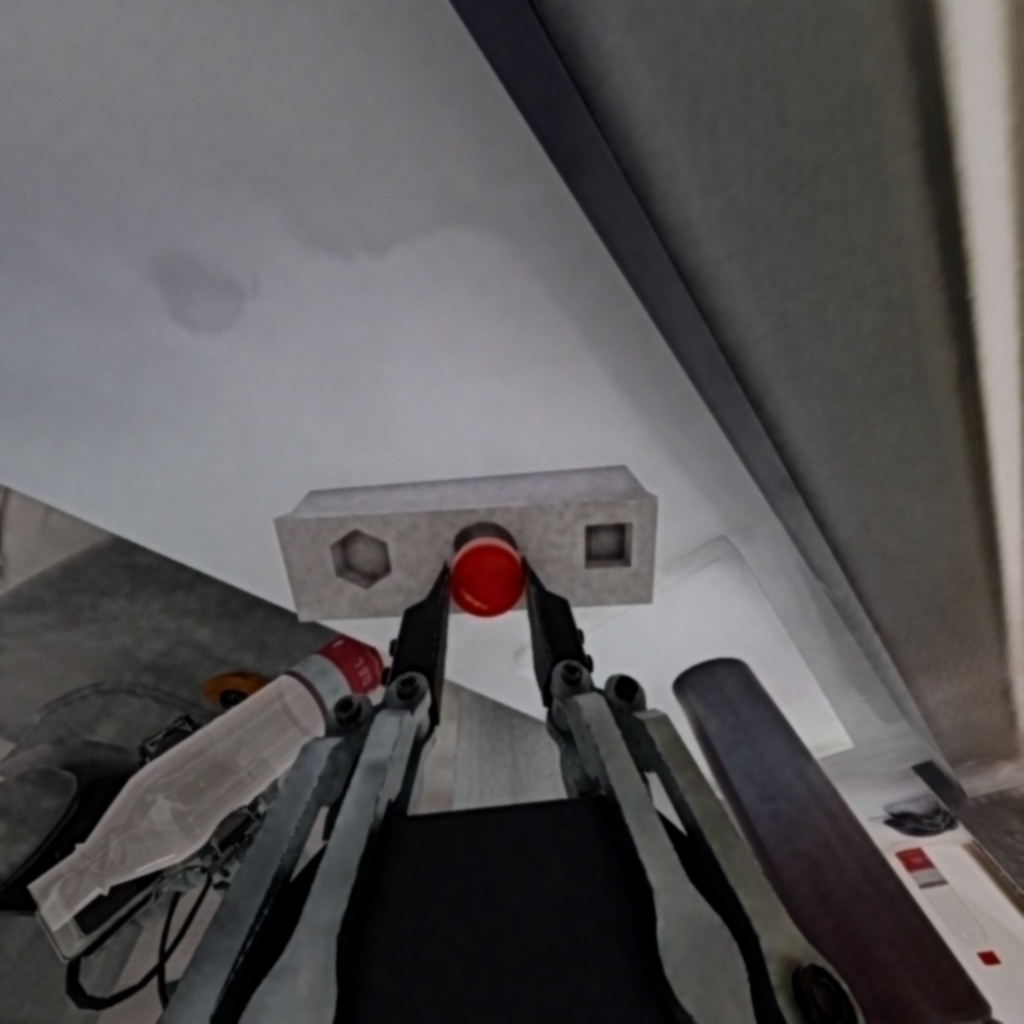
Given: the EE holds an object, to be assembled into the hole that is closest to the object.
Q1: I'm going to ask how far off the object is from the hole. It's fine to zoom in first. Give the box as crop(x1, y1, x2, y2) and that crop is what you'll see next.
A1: crop(410, 460, 550, 600)
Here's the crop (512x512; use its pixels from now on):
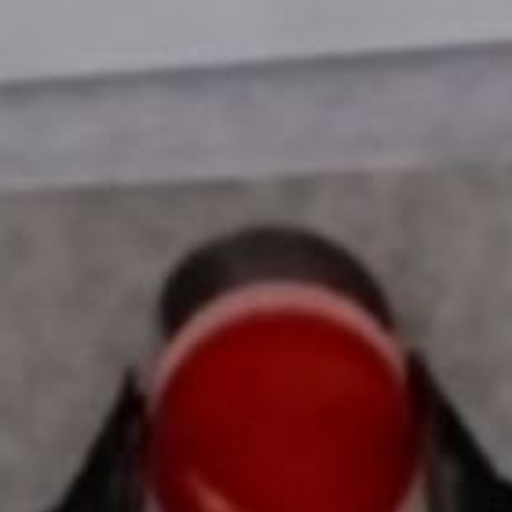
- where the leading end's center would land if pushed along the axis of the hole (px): (288, 357)
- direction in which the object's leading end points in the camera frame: [-0.10, -0.24, 0.97]
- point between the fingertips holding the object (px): (280, 369)
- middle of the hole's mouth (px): (270, 340)
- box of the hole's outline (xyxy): [147, 223, 393, 451]
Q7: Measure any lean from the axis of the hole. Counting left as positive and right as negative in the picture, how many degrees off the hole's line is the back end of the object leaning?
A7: -5°
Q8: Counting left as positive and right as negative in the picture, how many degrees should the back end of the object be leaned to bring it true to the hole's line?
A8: 5°
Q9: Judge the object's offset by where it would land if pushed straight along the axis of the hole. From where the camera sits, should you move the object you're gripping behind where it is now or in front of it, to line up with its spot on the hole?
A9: In front
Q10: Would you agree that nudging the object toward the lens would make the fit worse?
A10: No
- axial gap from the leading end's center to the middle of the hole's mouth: 13 mm
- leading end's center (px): (281, 399)
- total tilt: 6°
